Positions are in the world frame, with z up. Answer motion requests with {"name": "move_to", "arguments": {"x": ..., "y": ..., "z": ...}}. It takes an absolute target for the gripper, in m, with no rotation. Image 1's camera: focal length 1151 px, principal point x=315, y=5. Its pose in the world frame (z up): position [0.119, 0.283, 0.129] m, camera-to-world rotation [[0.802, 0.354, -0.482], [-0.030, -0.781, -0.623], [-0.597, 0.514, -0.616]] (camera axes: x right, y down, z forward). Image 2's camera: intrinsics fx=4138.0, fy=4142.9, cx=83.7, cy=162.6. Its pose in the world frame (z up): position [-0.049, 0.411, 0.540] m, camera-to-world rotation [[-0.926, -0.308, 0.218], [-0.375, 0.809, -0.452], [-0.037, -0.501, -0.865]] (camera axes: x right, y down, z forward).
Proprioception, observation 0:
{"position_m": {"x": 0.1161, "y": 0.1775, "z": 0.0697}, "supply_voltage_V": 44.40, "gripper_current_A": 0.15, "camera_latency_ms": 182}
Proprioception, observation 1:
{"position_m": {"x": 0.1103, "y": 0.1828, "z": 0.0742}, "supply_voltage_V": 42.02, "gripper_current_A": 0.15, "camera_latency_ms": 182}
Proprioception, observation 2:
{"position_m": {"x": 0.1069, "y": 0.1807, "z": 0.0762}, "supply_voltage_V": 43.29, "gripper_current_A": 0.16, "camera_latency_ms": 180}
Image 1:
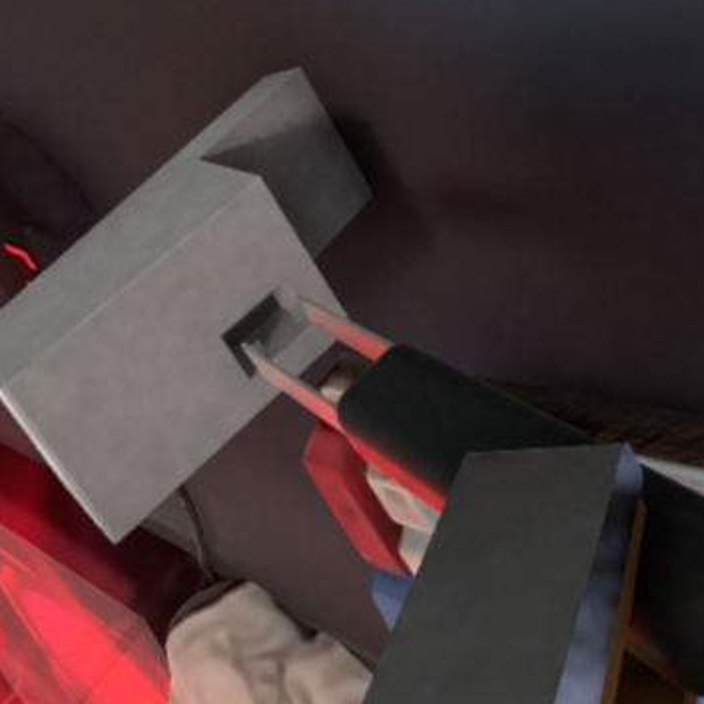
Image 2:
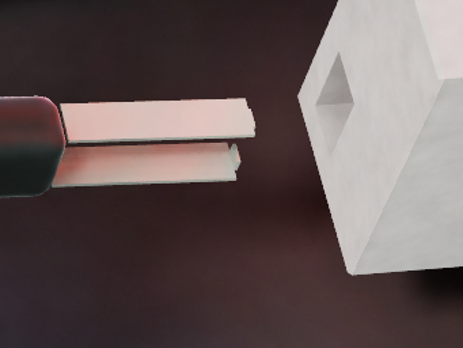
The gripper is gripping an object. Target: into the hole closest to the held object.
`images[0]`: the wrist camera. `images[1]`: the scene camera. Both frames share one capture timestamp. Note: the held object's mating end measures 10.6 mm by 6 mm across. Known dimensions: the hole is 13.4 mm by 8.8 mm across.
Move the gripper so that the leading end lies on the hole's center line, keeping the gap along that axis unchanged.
{"name": "move_to", "arguments": {"x": 0.1111, "y": 0.1757, "z": 0.0732}}
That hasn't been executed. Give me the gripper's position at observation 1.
{"x": 0.1103, "y": 0.1828, "z": 0.0742}
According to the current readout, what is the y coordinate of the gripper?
0.1807
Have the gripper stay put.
{"name": "move_to", "arguments": {"x": 0.1069, "y": 0.1807, "z": 0.0762}}
